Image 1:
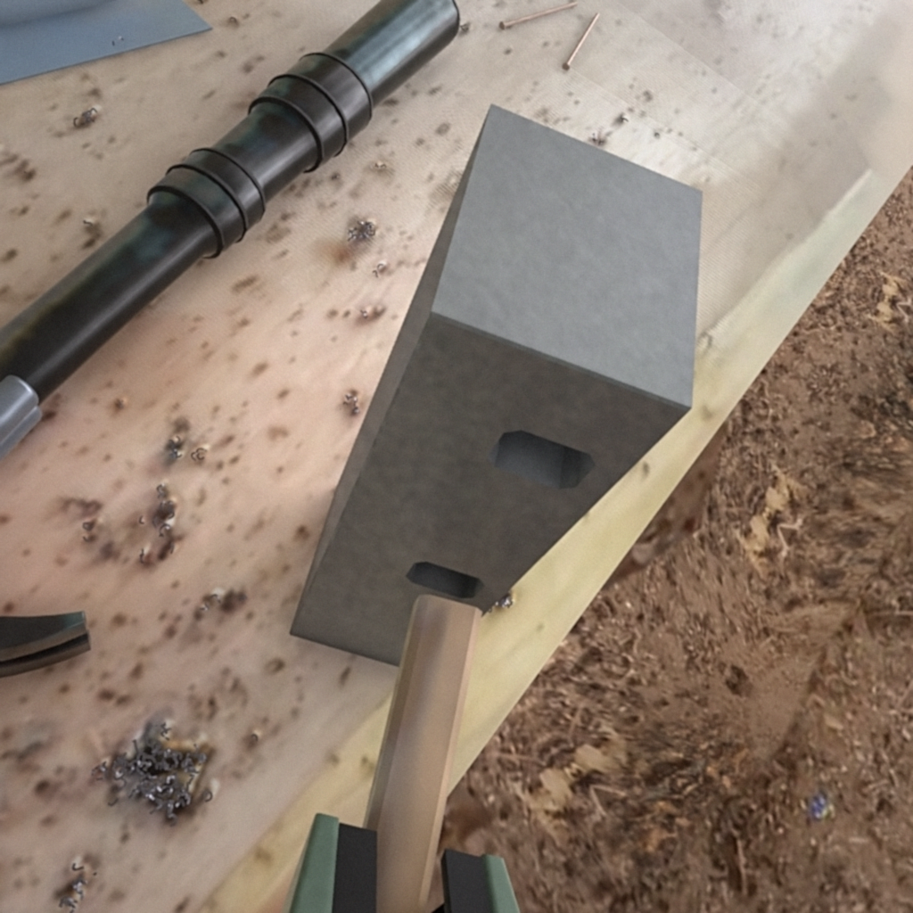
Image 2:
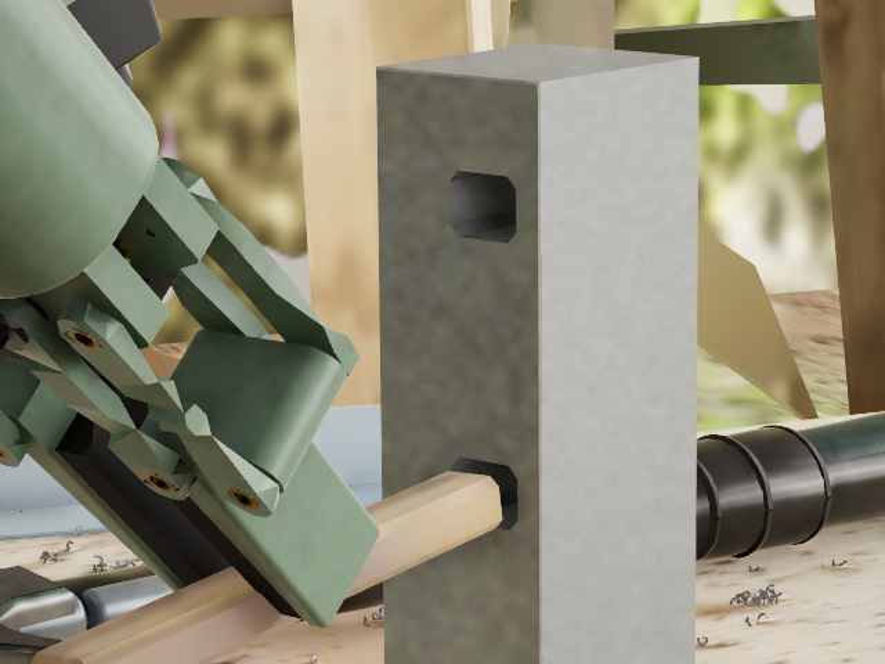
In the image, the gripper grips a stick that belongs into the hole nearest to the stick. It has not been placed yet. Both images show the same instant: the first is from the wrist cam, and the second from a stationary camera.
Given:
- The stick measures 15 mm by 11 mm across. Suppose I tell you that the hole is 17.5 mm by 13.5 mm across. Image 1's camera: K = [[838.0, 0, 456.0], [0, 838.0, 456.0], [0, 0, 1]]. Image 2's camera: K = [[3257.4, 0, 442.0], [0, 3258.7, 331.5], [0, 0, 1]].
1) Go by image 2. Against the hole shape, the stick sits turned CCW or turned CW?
CCW
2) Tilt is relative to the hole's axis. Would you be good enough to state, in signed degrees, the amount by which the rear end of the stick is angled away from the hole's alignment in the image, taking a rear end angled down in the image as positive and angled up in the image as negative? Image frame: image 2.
+5°
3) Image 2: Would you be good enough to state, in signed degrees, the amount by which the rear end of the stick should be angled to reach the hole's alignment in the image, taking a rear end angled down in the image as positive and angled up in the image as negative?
-5°
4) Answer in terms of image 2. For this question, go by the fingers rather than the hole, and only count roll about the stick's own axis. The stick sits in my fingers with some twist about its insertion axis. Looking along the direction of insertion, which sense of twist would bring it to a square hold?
Clockwise
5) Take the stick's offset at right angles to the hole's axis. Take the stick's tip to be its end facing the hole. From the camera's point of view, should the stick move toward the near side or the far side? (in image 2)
Toward the far side.
